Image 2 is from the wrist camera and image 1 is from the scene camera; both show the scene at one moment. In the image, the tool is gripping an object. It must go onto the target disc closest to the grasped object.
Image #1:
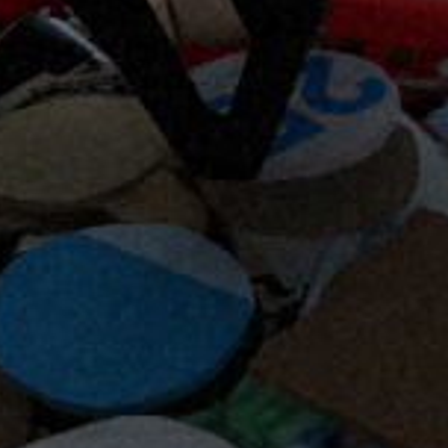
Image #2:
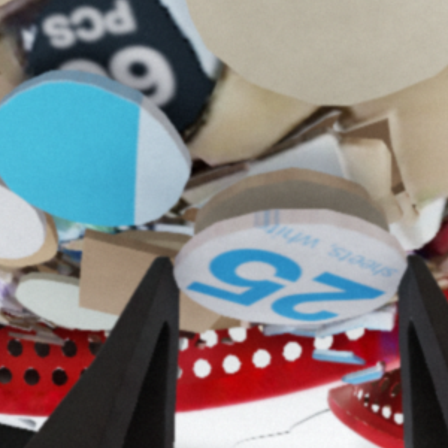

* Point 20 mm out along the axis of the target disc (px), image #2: x=291, y=309
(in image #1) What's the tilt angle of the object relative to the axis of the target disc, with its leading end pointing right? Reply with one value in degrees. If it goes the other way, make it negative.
-1
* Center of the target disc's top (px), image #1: x=308, y=157
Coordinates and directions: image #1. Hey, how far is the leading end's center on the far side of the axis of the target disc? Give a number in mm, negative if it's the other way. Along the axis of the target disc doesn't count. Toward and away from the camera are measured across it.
1
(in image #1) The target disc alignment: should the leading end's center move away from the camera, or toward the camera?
Toward
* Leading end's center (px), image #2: x=290, y=272
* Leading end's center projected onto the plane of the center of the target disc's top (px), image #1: x=281, y=156
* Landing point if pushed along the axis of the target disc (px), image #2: x=290, y=231
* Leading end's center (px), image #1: x=279, y=112
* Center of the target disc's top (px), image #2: x=291, y=244
